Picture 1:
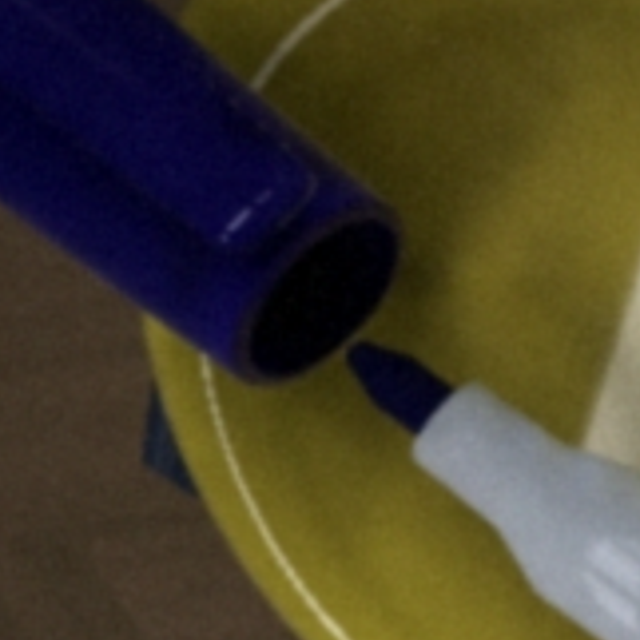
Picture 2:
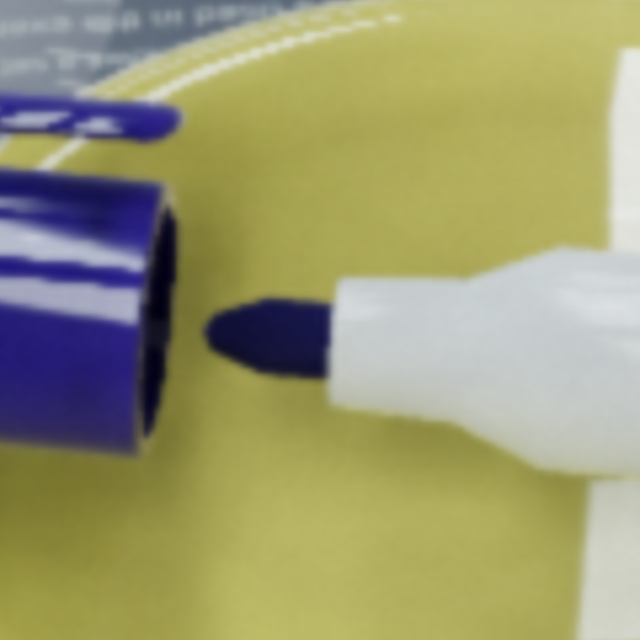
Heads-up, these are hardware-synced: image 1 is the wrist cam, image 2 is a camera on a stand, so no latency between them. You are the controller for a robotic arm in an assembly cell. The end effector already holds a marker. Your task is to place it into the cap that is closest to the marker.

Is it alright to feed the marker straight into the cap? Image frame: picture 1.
Yes. It's lined up and straight, so guide it straight in.
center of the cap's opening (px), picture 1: [327, 300]
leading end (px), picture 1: [349, 346]
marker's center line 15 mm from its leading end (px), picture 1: [537, 490]
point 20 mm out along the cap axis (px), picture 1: [575, 497]
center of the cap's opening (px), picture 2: [157, 321]
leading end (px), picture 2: [202, 331]
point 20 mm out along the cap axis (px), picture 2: [512, 356]
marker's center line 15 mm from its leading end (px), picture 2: [469, 352]
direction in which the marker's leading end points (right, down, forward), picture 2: [-0.99, -0.08, 0.06]
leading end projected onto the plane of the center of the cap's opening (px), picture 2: [154, 326]
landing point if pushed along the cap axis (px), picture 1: [311, 317]
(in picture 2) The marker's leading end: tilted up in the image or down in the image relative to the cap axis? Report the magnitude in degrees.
1 degree down
